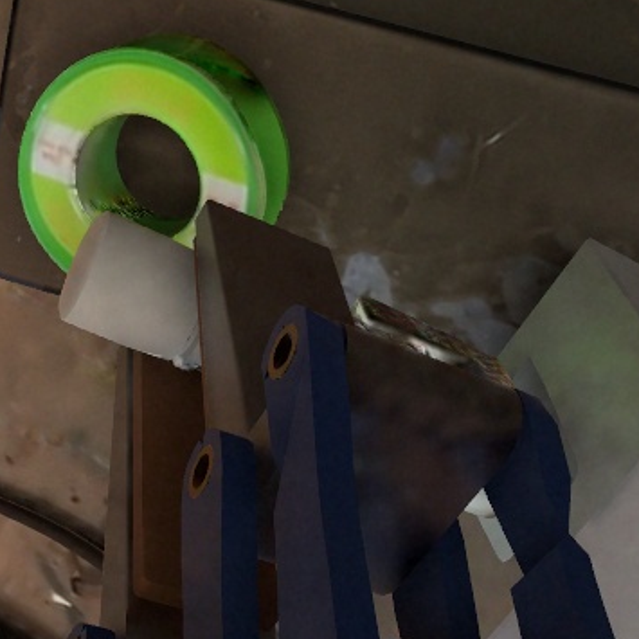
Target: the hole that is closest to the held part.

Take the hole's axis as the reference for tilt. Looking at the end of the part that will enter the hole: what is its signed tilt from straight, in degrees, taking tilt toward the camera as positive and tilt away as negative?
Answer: 4°

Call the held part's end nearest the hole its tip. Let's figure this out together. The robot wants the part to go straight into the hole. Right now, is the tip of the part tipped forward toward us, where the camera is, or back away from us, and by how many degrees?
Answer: Forward toward us, 4 degrees.

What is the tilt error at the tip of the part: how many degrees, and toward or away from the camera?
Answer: 4° toward the camera

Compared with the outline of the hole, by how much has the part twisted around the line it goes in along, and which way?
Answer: Anticlockwise, 7°.

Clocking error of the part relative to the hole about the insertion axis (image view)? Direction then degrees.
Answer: CCW 7 deg

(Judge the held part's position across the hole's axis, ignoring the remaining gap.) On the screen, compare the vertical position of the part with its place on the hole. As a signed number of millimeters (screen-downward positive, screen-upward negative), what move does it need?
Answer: +2.2 mm

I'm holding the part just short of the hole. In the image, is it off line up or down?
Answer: up

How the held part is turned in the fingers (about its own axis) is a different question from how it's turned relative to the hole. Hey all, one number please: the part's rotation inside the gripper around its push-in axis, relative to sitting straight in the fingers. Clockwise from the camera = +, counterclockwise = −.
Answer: -13°

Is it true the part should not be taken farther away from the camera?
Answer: Yes

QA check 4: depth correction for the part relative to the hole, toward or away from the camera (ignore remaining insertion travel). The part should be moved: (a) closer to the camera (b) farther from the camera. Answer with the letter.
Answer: a
